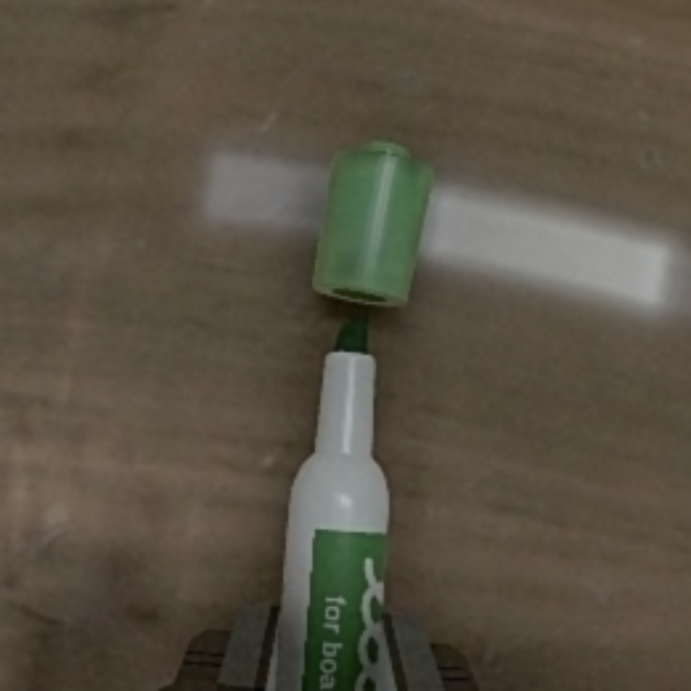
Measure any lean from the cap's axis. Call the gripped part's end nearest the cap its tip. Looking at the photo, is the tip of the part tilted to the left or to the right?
To the left.
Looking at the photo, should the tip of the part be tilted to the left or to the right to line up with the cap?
To the right.
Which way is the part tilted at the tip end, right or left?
Left
